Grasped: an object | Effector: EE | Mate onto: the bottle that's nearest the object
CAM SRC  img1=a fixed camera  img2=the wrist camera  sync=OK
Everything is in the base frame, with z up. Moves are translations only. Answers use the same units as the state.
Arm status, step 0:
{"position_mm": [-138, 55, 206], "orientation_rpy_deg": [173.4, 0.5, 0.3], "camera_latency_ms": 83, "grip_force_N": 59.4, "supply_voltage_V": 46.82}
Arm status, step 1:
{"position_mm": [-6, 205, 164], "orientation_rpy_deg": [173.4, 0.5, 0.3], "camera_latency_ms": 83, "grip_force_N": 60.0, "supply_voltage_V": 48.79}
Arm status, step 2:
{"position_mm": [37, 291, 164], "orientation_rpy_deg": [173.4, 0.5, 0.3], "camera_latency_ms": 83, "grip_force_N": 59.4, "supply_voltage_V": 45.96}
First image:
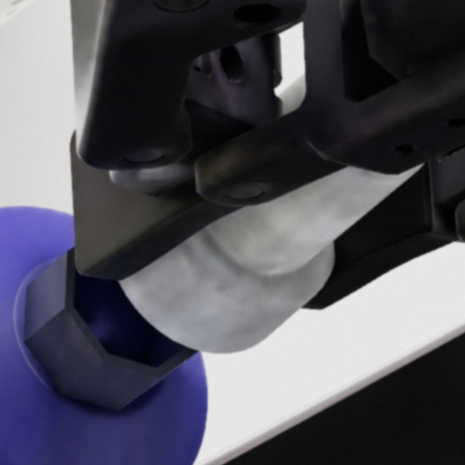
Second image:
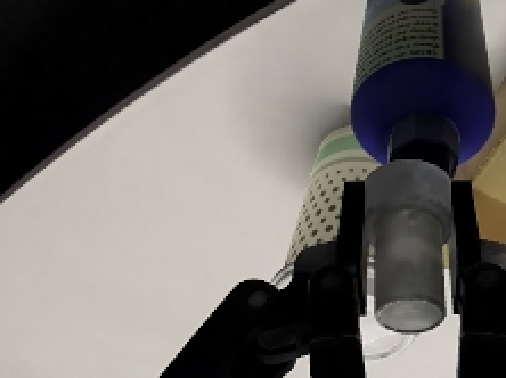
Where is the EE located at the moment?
[37, 291, 164]

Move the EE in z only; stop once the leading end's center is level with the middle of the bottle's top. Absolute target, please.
[37, 291, 155]

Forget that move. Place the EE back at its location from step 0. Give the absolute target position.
[-138, 55, 206]
